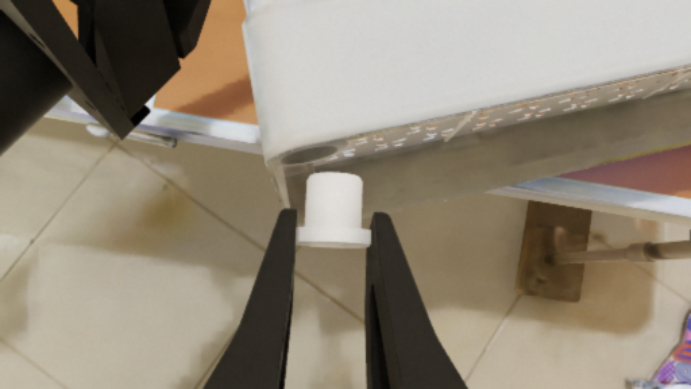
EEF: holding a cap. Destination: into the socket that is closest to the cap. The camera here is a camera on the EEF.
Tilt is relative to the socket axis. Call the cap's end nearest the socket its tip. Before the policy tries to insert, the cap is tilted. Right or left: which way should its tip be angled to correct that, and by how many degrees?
Left, 15 degrees
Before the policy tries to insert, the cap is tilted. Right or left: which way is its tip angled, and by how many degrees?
Right, 15 degrees
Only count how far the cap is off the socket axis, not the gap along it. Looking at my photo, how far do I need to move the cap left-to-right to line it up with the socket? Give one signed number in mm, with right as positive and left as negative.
-4.7 mm
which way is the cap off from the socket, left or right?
right
